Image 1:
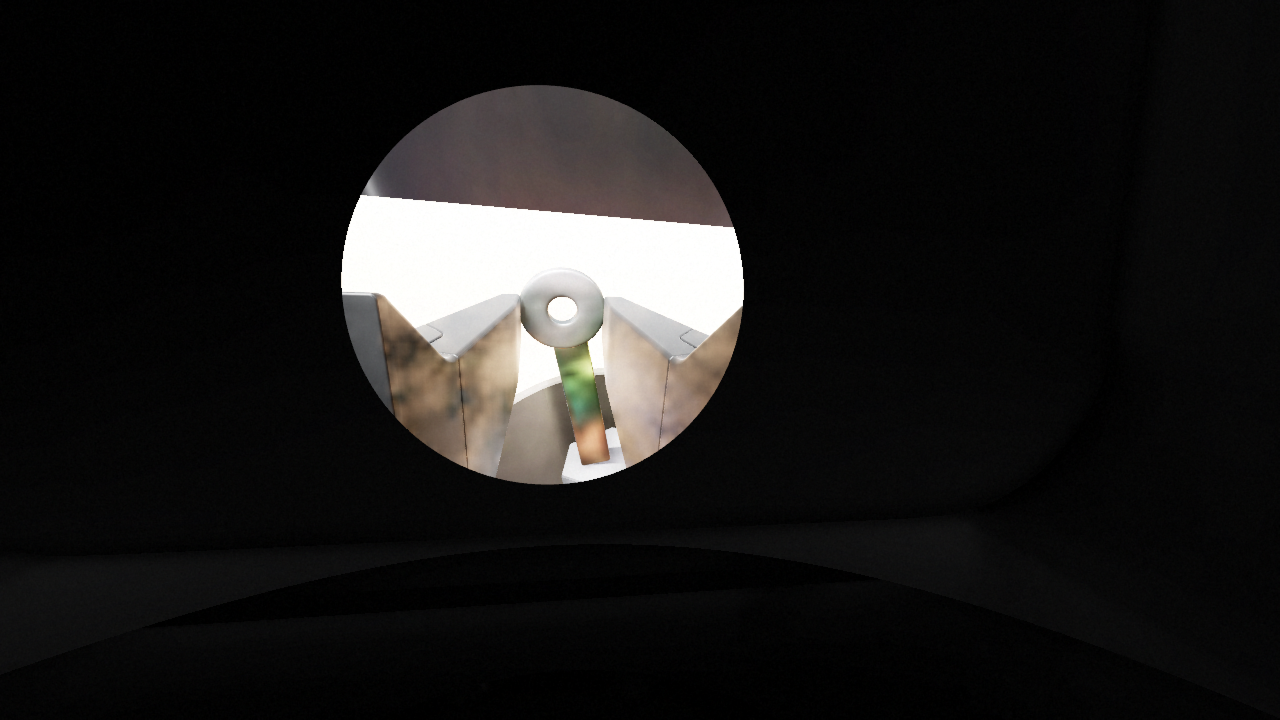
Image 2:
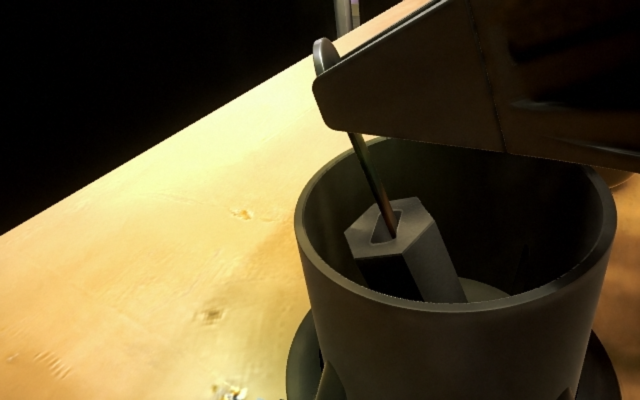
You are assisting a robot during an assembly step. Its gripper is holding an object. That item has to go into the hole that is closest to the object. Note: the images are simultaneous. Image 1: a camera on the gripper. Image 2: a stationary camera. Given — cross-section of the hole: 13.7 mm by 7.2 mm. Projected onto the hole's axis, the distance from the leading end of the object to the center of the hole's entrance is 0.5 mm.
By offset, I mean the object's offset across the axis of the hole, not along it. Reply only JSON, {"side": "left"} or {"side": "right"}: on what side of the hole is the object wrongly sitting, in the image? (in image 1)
{"side": "left"}
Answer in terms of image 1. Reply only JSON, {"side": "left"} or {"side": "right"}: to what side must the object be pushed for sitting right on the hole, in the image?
{"side": "right"}
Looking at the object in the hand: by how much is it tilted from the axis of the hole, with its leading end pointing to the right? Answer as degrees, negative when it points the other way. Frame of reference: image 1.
1
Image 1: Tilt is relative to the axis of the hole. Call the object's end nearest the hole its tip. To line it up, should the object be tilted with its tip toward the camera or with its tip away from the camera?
Tilt it 3° with its tip toward the camera.
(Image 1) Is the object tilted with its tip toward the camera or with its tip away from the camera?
It's tilted 3° with its tip away from the camera.
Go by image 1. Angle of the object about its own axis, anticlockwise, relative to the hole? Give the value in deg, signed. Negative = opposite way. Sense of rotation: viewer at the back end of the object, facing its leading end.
10
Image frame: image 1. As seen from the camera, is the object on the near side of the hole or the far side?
near
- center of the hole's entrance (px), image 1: [608, 455]
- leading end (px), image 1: [596, 462]
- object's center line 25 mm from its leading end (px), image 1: [579, 385]
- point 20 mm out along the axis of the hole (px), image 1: [596, 393]
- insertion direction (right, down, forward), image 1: [0.12, 0.89, 0.45]
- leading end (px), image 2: [394, 230]
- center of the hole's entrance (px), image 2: [386, 226]
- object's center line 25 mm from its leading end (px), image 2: [365, 156]
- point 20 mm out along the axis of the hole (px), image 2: [359, 170]
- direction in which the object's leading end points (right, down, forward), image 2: [0.38, 0.77, 0.51]
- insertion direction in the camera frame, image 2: [0.42, 0.77, 0.48]
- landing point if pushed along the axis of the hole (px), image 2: [395, 231]
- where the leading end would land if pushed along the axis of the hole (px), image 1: [596, 464]
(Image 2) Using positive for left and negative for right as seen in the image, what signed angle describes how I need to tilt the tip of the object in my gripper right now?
-3°
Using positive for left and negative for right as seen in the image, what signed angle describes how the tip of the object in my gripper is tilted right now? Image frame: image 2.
3°
